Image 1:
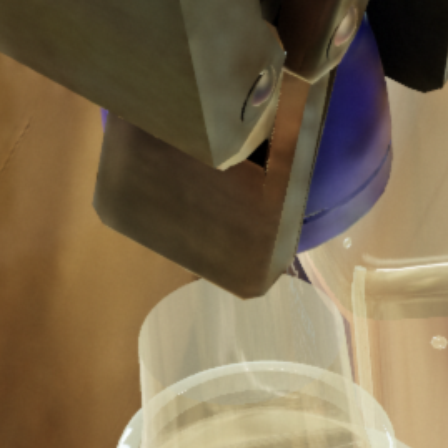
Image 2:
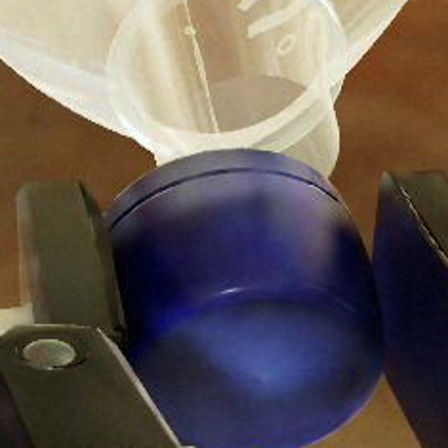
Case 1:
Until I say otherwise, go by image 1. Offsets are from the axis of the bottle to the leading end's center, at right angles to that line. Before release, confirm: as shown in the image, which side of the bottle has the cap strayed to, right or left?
Right
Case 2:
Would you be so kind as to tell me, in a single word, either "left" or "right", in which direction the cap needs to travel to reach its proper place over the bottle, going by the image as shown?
left
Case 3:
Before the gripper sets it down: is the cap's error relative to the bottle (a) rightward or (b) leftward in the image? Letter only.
a
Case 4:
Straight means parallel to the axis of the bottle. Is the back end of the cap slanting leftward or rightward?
It slants leftward.
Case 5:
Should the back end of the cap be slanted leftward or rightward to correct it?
It should be slanted rightward.
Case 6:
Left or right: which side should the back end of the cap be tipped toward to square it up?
Right
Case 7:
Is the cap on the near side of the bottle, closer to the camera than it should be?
No
